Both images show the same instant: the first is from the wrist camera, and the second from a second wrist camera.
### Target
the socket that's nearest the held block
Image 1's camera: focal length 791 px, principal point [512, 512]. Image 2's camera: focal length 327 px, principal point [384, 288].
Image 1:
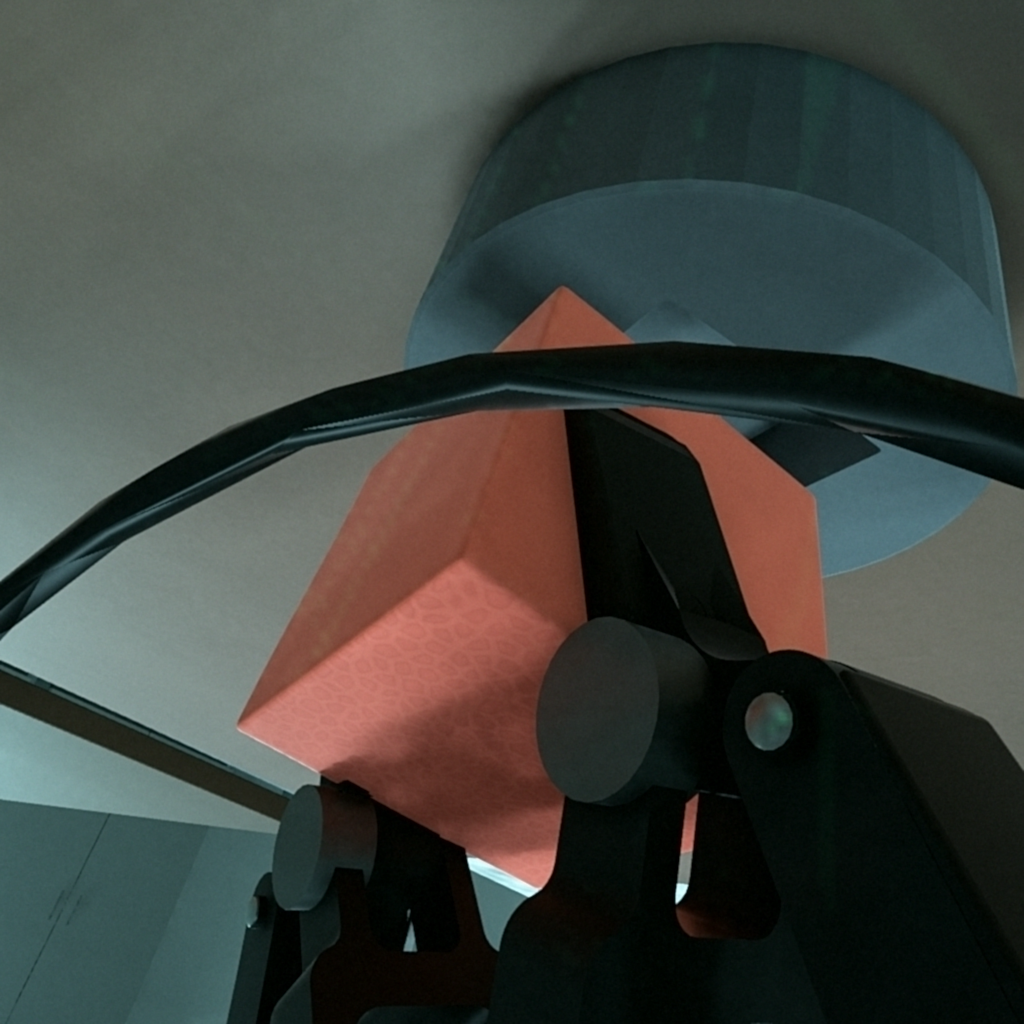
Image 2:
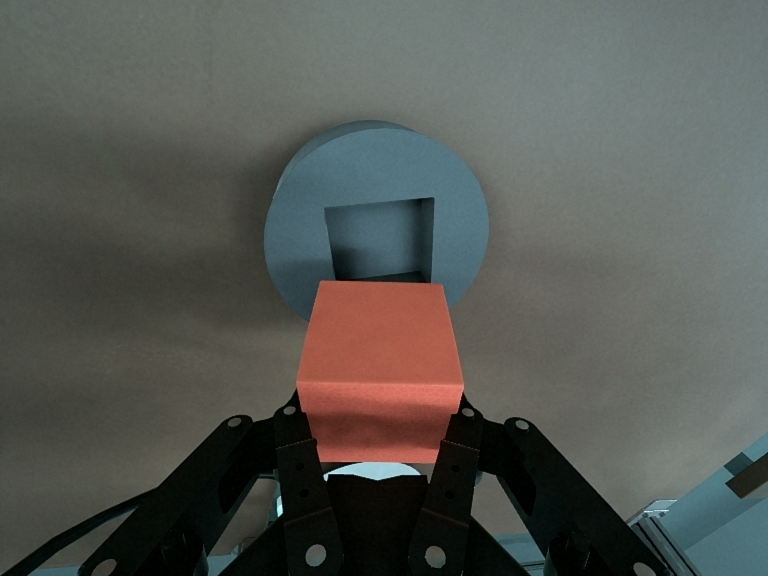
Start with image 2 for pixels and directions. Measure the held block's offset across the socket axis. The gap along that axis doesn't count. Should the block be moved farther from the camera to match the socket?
No
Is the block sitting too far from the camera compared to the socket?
Yes
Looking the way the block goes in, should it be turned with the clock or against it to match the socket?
Against it
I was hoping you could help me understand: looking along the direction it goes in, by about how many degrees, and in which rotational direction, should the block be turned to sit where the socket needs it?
3.4° counterclockwise
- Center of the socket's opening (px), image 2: [382, 252]
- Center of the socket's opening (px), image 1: [678, 441]
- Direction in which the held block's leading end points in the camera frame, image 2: [0.00, -0.62, 0.79]
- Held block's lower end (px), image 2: [380, 325]
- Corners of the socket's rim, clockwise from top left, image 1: [502, 434], [669, 293], [883, 450], [685, 543]
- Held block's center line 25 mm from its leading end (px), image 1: [555, 580]
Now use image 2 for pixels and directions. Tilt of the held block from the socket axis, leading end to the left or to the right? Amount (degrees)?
Right, 11.7 degrees
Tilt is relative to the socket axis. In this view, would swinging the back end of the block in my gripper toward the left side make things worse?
Yes
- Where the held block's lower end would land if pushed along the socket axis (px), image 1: [607, 361]
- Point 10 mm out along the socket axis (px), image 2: [385, 260]
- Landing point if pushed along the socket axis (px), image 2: [371, 293]
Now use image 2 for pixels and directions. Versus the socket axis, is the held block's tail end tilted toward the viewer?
No
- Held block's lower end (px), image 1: [578, 482]
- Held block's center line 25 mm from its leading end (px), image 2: [379, 360]
